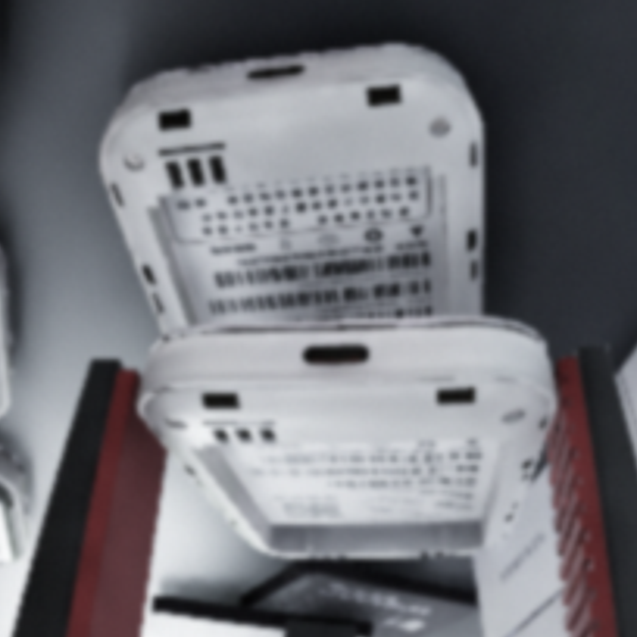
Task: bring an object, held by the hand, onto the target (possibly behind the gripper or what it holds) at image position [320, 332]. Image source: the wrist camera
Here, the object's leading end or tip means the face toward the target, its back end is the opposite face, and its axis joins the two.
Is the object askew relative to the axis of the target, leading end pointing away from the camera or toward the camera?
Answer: Toward
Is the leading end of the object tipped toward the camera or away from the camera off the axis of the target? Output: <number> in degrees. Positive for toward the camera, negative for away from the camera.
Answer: +12.7
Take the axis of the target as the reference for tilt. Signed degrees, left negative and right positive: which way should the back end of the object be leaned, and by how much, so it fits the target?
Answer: +3.6°
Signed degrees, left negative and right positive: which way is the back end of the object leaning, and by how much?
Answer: -3.6°
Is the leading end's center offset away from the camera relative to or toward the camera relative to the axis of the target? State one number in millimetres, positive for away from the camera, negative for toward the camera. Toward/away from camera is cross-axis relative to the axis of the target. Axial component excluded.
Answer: +17
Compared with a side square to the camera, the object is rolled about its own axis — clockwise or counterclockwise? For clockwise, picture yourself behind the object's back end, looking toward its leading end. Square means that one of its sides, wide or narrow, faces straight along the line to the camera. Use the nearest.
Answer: Counterclockwise
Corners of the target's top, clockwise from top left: x=97, y=133, x=467, y=91, x=468, y=455, x=230, y=477
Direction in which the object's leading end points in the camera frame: [0.00, -0.80, 0.60]
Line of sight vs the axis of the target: 50.4°
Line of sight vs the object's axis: 70.2°
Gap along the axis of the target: 14 mm
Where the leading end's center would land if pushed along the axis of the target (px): x=359, y=382
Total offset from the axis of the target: 18 mm
